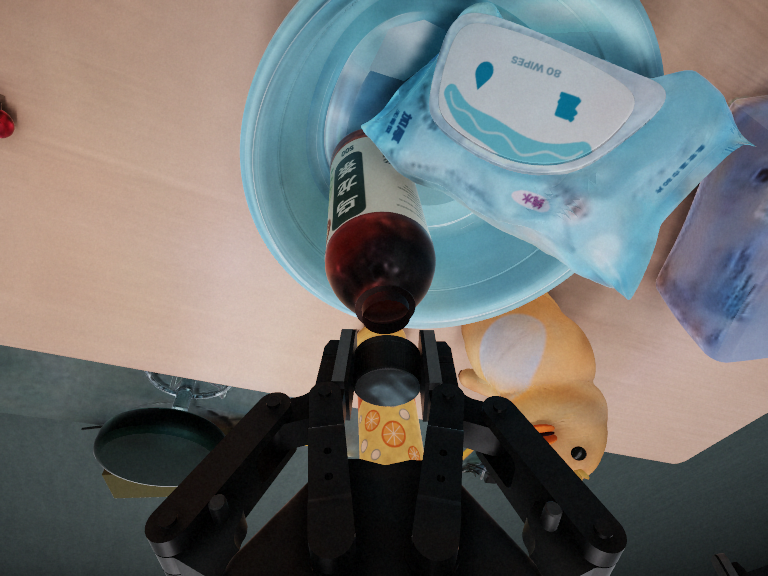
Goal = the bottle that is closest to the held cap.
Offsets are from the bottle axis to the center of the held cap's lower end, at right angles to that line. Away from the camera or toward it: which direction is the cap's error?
Toward the camera.

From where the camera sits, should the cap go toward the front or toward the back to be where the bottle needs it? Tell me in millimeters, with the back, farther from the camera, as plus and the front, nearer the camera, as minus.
+1.8 mm

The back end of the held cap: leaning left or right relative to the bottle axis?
left

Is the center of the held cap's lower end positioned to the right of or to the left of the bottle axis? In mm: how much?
1.7 mm left

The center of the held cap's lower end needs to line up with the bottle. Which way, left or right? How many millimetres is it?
1.7 mm right
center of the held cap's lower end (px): (387, 356)
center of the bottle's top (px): (385, 308)
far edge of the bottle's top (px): (387, 329)
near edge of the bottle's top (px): (382, 285)
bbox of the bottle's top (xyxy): [354, 285, 415, 329]
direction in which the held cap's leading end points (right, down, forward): [0.02, -0.67, 0.75]
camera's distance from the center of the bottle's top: 22.5 cm
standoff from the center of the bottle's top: 33.7 mm
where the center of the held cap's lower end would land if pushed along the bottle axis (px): (381, 306)
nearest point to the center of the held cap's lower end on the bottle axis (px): (391, 358)
